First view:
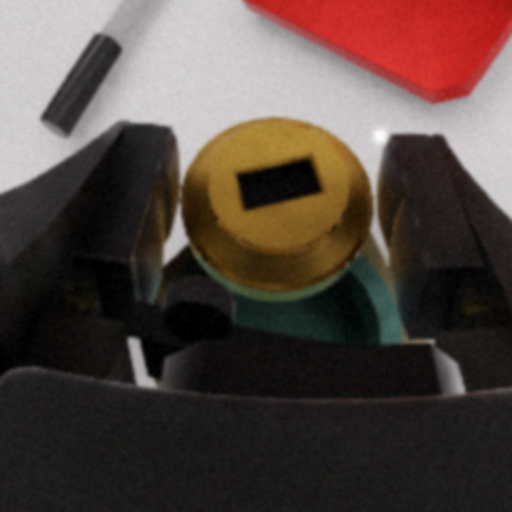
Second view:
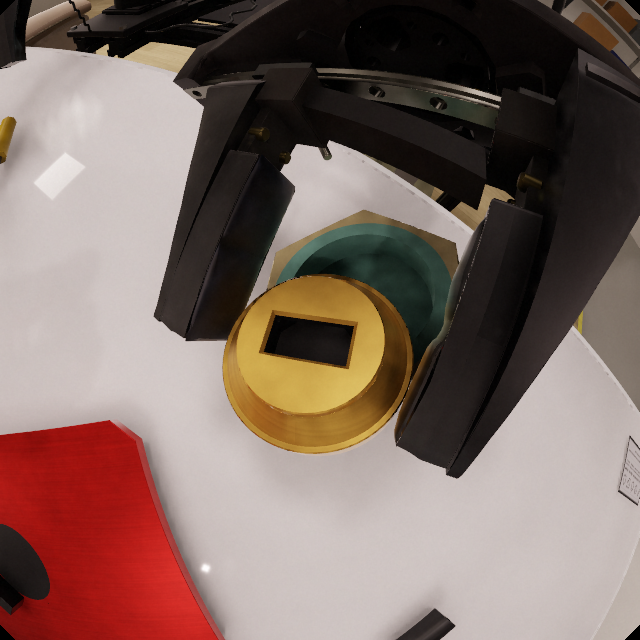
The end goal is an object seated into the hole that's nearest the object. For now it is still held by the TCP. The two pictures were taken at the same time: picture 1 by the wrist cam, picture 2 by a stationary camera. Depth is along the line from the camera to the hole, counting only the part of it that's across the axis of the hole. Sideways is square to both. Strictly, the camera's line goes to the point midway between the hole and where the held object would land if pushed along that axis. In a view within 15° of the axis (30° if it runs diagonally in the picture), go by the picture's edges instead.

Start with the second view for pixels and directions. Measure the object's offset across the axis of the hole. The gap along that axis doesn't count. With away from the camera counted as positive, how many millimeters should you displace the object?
20.1 mm
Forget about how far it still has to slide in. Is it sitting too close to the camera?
Yes
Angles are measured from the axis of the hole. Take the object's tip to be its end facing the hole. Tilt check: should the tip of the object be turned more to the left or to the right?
right
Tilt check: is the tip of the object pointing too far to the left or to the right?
left
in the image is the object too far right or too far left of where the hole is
too far left
